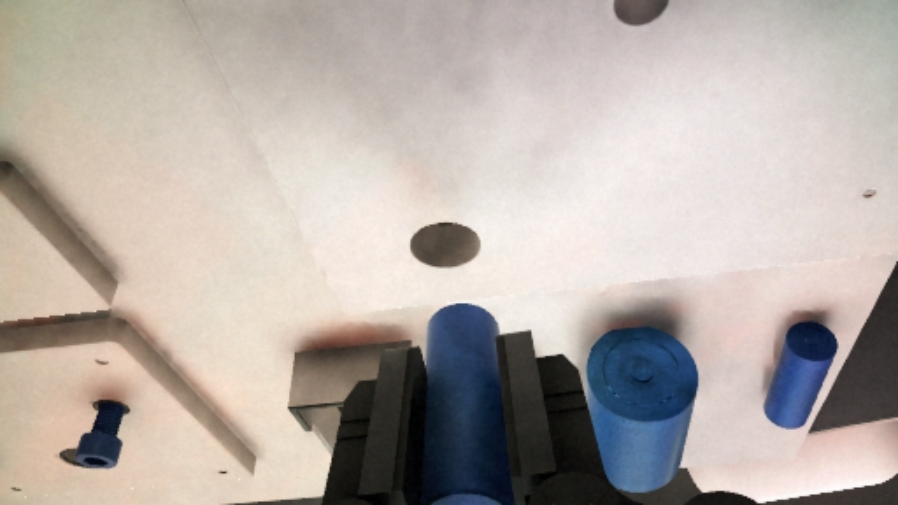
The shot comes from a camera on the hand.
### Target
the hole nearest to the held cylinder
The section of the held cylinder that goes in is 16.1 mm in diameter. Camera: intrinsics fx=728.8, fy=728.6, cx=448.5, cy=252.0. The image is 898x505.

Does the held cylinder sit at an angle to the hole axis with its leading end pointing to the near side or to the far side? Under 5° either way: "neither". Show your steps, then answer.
If it were straight, the held cylinder would be seen about 58° from end-on
It's seen about 39° from end-on
Its rear end leans 58 - 39 = 19° to the near side, so its leading end points to the far side
Final answer: Far side
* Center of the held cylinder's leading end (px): (463, 330)
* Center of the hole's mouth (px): (445, 246)
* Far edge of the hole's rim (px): (446, 267)
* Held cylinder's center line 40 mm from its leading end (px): (465, 477)
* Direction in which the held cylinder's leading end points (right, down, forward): [0.01, -0.54, 0.84]
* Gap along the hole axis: 23.4 mm
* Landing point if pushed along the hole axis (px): (460, 247)
